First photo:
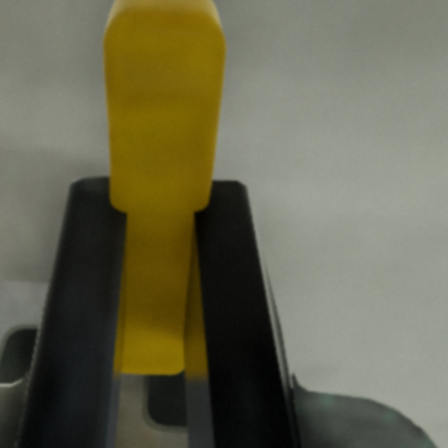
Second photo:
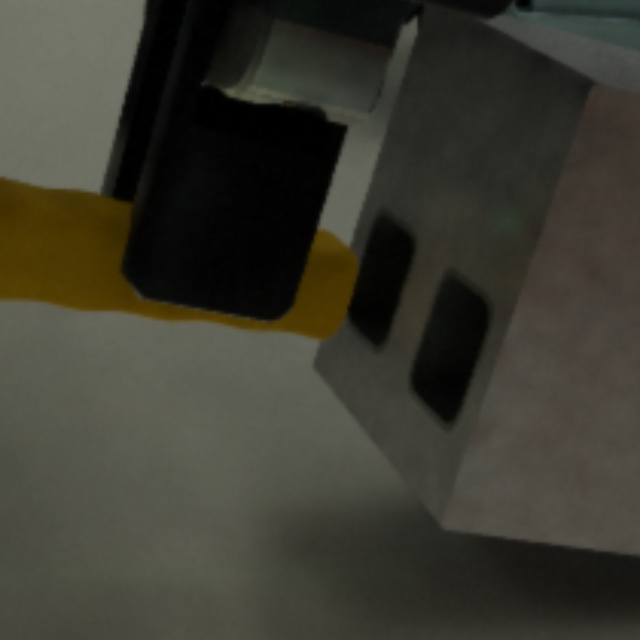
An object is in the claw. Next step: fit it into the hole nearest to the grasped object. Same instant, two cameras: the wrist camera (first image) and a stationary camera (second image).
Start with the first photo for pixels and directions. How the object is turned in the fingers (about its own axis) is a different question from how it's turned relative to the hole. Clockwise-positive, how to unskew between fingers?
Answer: -2°
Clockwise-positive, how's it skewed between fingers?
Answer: +2°
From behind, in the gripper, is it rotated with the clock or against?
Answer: with
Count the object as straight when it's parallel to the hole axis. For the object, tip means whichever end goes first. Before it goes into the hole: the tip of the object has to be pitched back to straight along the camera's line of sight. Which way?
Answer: Away from the lens
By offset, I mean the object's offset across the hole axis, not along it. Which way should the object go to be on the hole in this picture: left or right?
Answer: right
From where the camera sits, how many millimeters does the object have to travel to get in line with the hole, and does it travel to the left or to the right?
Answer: 7.4 mm, to the right
